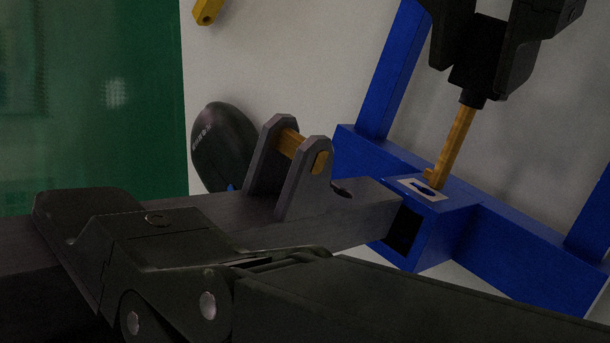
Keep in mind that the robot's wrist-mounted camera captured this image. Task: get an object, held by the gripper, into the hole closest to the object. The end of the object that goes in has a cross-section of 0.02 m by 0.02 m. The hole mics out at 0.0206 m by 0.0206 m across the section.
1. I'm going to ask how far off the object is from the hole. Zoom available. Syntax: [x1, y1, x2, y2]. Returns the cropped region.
[250, 60, 490, 300]
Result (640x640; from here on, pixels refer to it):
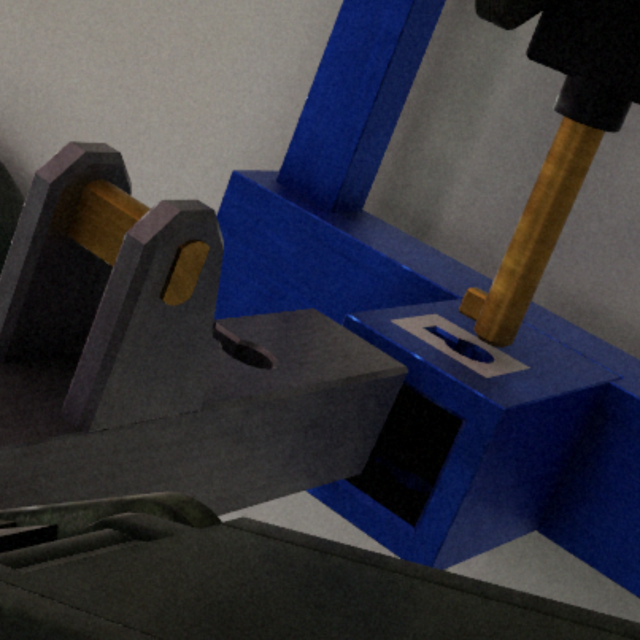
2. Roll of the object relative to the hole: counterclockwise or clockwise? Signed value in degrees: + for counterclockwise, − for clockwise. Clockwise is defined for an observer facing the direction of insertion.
-1
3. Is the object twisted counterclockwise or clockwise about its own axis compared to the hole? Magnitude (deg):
clockwise, 1 degree
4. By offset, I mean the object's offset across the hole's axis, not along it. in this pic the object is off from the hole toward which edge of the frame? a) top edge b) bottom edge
a
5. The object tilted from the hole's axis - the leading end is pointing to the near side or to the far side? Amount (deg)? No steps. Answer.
far side, 1 degree
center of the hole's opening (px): [385, 443]
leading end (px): [337, 390]
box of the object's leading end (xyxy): [268, 305, 412, 477]
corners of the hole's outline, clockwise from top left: [358, 355], [463, 421], [412, 532], [313, 463]
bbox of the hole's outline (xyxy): [313, 355, 463, 532]
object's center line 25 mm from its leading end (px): [244, 409]
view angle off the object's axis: 33 degrees
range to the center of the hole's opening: 23.1 cm
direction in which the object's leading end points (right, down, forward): [0.64, -0.06, 0.76]
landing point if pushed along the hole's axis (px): [374, 382]
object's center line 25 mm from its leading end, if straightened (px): [242, 409]
